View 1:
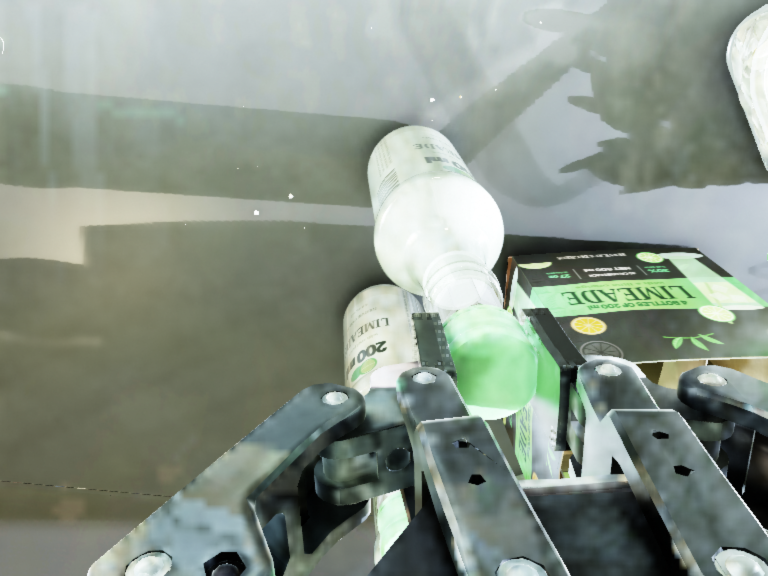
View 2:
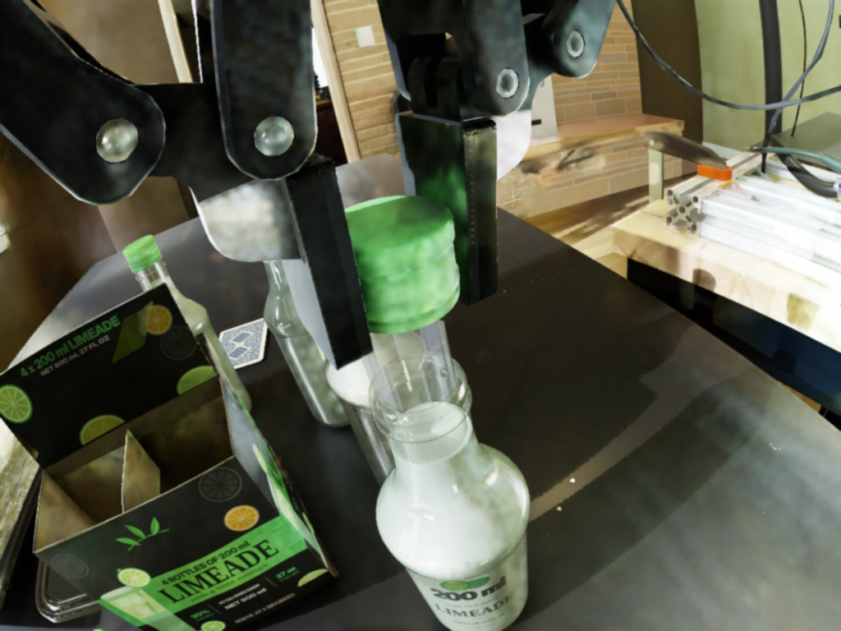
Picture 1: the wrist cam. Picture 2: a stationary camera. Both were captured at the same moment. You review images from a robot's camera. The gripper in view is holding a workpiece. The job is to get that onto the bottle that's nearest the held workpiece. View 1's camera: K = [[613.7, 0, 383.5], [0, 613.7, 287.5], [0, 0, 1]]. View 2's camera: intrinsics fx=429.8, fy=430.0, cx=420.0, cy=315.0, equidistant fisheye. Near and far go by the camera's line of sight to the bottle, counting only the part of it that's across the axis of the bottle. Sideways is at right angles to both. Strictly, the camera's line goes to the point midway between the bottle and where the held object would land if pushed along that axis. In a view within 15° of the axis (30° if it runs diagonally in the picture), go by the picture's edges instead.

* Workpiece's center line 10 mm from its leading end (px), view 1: (486,364)
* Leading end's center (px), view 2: (398,296)
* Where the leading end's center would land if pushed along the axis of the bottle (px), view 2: (410,339)
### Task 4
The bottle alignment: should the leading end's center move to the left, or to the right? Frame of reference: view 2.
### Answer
Left
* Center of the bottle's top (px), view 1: (474,329)
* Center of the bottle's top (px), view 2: (403,338)
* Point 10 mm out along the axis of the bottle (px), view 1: (481,348)
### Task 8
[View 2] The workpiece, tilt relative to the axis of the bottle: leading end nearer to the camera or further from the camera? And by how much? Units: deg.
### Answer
4° further
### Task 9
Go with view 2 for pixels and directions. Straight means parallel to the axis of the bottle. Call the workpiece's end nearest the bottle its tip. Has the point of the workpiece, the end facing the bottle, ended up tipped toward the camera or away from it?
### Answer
Away from it
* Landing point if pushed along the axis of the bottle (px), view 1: (471,324)
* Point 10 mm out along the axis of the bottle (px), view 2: (392,300)
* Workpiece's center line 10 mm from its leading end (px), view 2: (390,253)
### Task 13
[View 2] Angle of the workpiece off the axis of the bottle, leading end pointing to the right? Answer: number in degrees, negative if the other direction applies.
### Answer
-4
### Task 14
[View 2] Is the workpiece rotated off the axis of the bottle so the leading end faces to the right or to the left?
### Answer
Left
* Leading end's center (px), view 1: (479,345)
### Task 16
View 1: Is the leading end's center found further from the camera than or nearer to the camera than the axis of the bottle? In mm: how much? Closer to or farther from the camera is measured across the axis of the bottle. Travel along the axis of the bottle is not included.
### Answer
1.8 mm nearer
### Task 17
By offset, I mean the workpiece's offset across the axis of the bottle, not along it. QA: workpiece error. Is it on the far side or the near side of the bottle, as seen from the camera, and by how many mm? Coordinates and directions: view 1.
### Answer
Near side, 1.8 mm
